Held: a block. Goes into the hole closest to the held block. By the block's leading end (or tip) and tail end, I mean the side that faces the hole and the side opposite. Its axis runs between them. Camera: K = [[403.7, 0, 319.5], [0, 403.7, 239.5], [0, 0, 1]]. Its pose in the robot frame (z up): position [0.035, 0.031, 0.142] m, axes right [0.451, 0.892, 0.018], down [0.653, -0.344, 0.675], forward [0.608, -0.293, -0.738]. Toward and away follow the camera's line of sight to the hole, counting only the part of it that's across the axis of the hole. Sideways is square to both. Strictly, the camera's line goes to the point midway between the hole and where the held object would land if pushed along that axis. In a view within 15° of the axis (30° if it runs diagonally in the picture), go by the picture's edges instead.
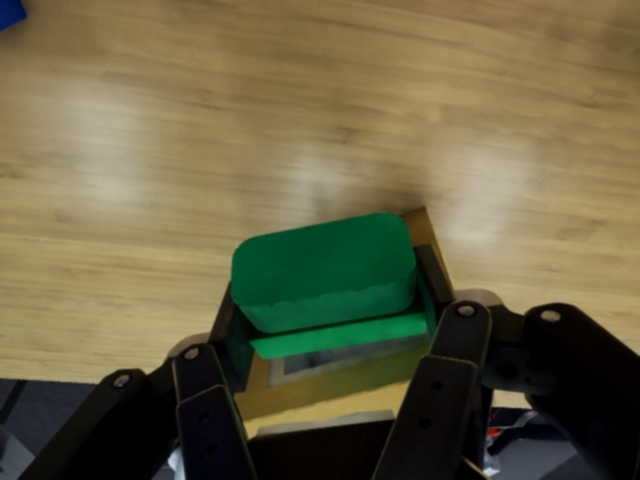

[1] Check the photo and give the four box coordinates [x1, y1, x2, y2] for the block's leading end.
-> [261, 263, 426, 359]
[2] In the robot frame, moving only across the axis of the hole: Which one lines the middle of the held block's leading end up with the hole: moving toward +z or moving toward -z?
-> -z
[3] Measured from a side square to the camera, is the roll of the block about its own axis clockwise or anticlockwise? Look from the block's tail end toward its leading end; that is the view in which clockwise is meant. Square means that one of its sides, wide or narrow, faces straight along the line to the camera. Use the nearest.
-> Clockwise
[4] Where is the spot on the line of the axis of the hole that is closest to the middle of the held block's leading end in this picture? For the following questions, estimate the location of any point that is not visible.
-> [338, 305]
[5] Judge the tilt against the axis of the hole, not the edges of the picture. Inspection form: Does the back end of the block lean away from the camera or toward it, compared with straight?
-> The back end leans 18° toward the camera.
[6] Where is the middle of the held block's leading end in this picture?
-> [337, 309]
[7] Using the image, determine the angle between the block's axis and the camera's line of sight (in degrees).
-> 27 deg
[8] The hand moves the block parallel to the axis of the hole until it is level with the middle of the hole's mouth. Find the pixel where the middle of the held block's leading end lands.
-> [350, 326]
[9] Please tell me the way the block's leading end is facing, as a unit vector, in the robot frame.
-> [0.94, -0.26, -0.21]
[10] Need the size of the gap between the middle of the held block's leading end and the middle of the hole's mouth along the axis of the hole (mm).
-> 13 mm
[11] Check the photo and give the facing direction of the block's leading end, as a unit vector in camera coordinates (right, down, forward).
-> [0.19, 0.57, 0.80]
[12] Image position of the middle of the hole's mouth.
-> [350, 322]
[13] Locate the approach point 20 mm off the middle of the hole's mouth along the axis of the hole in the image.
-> [330, 295]
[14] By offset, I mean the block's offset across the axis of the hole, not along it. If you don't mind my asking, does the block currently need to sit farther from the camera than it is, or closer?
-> farther
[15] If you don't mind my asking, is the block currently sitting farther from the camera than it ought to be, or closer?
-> closer
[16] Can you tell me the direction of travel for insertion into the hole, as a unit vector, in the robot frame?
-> [1.00, 0.00, 0.00]
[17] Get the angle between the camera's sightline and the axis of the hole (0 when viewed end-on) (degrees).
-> 41 deg
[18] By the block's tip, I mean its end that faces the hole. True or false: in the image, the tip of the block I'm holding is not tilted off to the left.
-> False
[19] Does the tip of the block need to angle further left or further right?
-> Further right
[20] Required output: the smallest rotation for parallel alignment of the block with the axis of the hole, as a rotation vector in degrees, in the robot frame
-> [0, -12, 15]
